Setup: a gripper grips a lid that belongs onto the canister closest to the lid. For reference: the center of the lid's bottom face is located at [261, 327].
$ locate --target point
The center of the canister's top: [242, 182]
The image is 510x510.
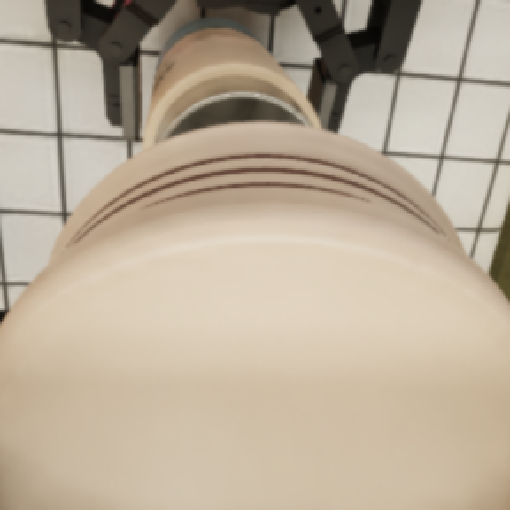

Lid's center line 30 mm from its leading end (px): [266, 483]
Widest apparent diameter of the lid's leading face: 425 px
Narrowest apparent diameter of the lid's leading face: 353 px
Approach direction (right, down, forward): [-0.16, -0.46, 0.88]
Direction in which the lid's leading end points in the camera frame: [-0.05, -0.47, 0.88]
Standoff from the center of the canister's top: 100 mm
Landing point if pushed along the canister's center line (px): [222, 140]
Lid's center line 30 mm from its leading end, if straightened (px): [294, 480]
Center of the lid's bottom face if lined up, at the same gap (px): [296, 393]
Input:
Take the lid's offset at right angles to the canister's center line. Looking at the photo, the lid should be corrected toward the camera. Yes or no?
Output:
No
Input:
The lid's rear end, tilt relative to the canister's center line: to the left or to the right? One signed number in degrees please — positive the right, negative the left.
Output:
-6
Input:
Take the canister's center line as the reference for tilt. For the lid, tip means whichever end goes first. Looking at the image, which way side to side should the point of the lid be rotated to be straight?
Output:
Left
